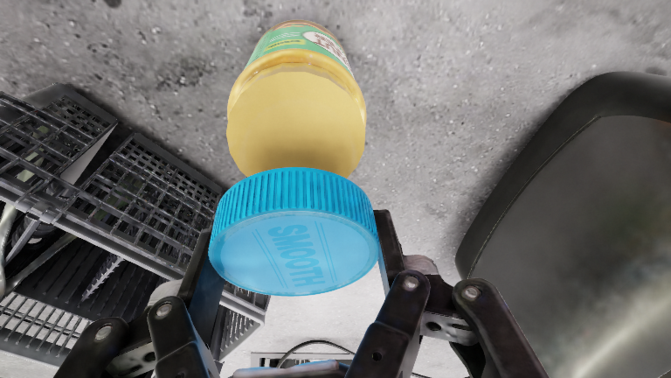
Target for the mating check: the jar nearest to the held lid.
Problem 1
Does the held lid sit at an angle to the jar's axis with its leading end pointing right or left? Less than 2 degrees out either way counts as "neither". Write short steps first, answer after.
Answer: Leading end at (296, 221)
20 mm back along its center line: (296, 259)
If it were straight, that would be at (295, 252)
The difference has a component of 1.2 px right
At about 2.39 px/mm, that's 1.2 / 2.39 = 0.5 mm
Its tail end leans asin(0.5 / 20) = 1° that way, so its leading end points left
So: neither

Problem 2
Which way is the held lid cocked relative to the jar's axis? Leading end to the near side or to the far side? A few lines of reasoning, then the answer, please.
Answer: If it were straight, the held lid would be seen about 40° from end-on
It's seen about 54° from end-on
Its tail end leans 54 - 40 = 14° to the far side, so its leading end points to the near side
So: Near side

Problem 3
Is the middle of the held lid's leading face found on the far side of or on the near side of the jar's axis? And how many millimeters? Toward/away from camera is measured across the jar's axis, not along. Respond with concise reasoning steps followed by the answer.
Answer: Leading end at (296, 221), jar at (297, 141)
Gap along the axis ≈ 26.2 mm
Pushed straight on, it lands at (297, 189)
Its miss has a component of 47.6 px to the far side
Scale that way ≈ 1.7 px/mm
Offset = 47.6 / 1.7 = 28.0 mm
So: Far side, 28.0 mm

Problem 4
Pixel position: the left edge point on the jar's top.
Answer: (225, 137)

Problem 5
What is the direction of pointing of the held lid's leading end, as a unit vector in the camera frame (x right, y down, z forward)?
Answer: [-0.07, -0.75, 0.66]

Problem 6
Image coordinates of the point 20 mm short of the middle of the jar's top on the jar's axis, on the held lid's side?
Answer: (296, 162)
